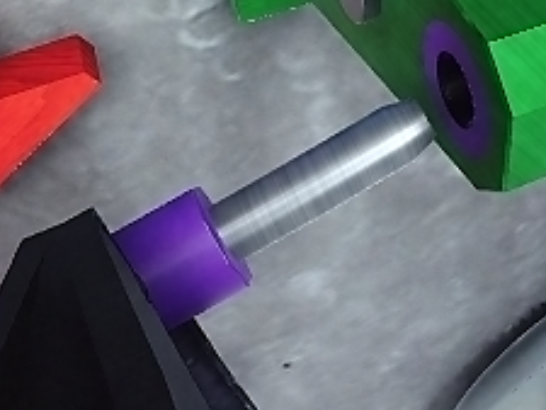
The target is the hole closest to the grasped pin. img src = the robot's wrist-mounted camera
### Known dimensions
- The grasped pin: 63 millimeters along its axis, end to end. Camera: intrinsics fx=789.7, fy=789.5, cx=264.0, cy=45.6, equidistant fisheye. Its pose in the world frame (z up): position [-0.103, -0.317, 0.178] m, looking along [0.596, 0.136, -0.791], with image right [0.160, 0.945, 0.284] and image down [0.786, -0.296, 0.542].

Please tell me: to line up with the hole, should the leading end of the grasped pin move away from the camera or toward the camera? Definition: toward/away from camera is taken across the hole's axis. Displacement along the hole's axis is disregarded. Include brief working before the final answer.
Leading end at (424, 117), hole at (455, 90)
Gap along the axis ≈ 4.1 mm
Pushed straight in, it lands at (453, 107)
Its miss has a component of 7.1 px away from the camera
Scale that way ≈ 2.63 px/mm
Offset = 7.1 / 2.63 = 2.7 mm
Final answer: toward

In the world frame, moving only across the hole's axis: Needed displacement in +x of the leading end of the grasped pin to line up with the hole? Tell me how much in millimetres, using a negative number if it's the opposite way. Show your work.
Move down in the image ≈ -2.0 mm, along [0.71, -0.01, 0.71]
Move away from the camera ≈ -2.7 mm, along [0.71, 0.01, -0.71]
x: -2.0 × 0.71 + -2.7 × 0.71 = -3.3 mm
Final answer: -3.3

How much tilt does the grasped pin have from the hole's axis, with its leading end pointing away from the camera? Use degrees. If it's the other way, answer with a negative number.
-8

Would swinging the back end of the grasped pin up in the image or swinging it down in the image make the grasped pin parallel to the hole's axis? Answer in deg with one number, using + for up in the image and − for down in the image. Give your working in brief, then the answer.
Leading end at (424, 117)
30 mm back along its center line: (217, 238)
If it were straight, that would be at (194, 193)
The difference has a component of 51.3 px down in the image
At about 8.11 px/mm, that's 51.3 / 8.11 = 6.3 mm
Its back end leans asin(6.3 / 30) = 12° that way, so its leading end points up in the image
Final answer: 12

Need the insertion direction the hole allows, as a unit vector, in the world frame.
[0.00, 1.00, 0.01]

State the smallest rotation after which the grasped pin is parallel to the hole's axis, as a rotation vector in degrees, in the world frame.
[3, 0, -14]

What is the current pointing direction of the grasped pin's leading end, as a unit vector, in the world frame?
[-0.25, 0.97, -0.04]
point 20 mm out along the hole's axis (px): (303, 141)
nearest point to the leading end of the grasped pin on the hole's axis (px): (425, 100)
